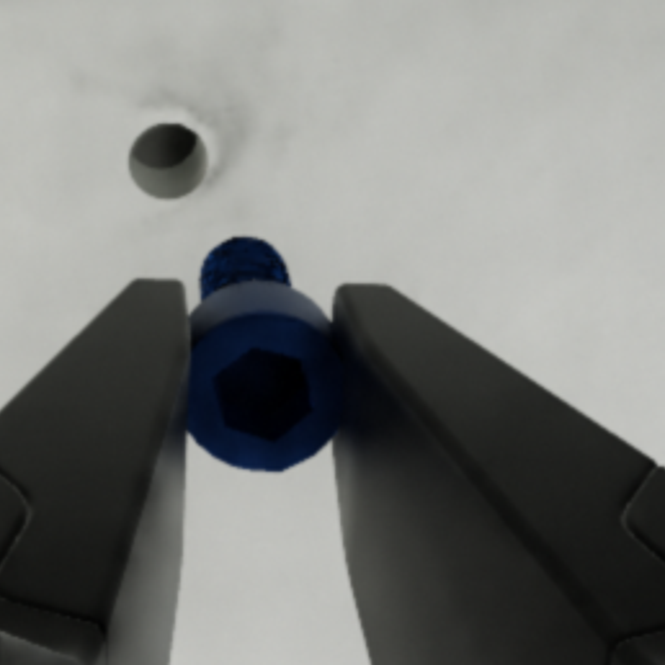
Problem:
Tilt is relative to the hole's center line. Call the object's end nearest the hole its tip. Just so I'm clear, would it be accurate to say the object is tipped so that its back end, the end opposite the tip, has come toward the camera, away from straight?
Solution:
Yes

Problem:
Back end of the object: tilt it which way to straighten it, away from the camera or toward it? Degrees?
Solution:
Away from the camera, 2°

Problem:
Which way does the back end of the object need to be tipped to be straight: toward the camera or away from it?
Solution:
The back end needs to be tipped away from the camera.

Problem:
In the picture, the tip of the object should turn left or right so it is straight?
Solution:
left

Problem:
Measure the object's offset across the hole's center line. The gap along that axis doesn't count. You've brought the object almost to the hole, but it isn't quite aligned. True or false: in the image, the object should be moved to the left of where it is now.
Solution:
True

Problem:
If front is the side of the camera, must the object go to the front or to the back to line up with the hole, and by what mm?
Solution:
To the front, 4.0 mm.

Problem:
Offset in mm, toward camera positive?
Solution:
-4.0 mm
